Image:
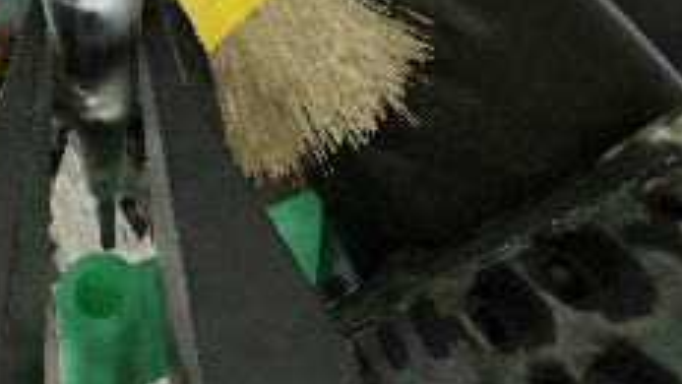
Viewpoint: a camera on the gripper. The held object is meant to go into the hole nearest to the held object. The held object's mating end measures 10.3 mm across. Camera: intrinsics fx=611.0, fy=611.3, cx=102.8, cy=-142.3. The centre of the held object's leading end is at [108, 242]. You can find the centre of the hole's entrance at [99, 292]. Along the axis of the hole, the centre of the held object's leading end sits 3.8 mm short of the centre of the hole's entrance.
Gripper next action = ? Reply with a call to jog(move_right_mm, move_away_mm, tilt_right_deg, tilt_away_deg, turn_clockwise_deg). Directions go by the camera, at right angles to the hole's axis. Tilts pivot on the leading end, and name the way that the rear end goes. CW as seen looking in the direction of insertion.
jog(-2.6, -10.5, 1, 8, 0)
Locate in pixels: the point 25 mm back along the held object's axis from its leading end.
[104, 177]
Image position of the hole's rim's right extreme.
[126, 290]
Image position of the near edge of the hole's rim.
[100, 319]
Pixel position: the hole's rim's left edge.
[73, 293]
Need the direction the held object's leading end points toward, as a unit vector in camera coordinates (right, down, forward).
[0.04, 0.91, 0.41]
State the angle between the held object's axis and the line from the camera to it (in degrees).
34°
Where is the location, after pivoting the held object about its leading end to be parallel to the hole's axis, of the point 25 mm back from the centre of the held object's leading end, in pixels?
[105, 165]
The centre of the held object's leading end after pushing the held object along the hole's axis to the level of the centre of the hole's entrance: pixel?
[108, 253]
